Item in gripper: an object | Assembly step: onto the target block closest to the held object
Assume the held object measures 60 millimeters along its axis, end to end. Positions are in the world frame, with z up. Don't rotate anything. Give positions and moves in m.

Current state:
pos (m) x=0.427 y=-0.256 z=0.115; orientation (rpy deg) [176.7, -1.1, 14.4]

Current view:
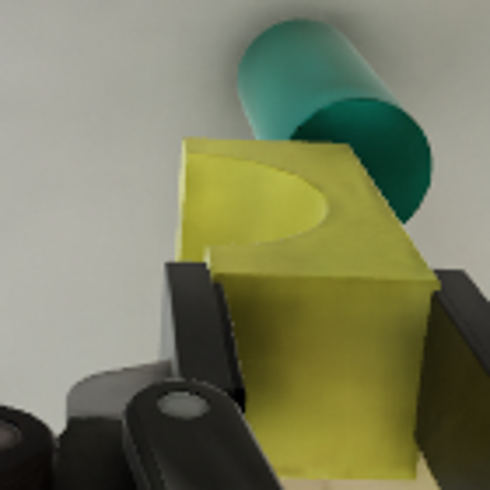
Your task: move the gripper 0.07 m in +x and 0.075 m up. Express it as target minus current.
x=0.070 y=0.000 z=0.075
